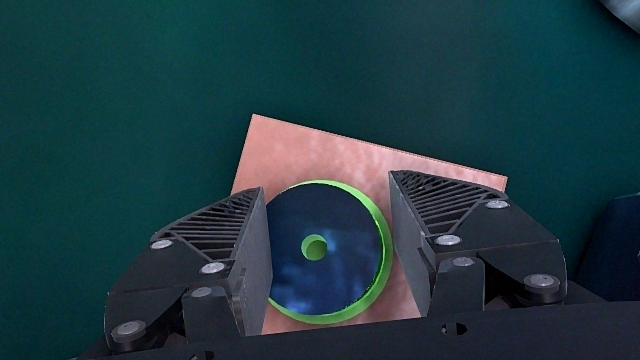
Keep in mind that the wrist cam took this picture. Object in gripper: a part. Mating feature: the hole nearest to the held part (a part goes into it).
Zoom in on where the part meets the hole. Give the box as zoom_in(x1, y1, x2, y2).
zoom_in(200, 90, 470, 360)
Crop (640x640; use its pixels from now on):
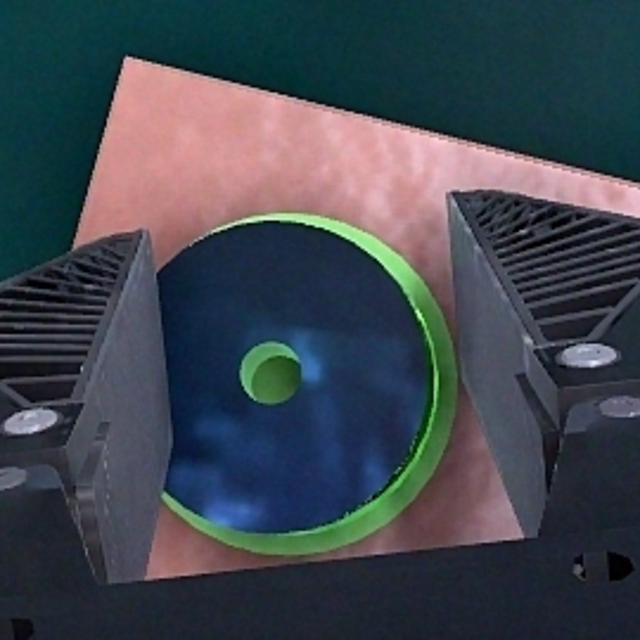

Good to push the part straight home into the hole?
No. Swing the part's back end 7.6 degrees down in the image, pivoting on its leading end. Then slide it straight in.
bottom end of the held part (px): [280, 384]
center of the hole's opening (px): [286, 382]
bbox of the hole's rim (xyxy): [138, 233, 437, 534]
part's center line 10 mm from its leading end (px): [273, 376]
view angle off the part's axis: 7.5 degrees
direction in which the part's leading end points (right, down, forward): [0.08, 0.23, 0.97]

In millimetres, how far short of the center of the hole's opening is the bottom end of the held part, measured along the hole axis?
Unclear from nearly end-on: probably 0 to 20 mm. A side view would help.
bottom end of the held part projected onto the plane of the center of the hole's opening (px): [282, 383]
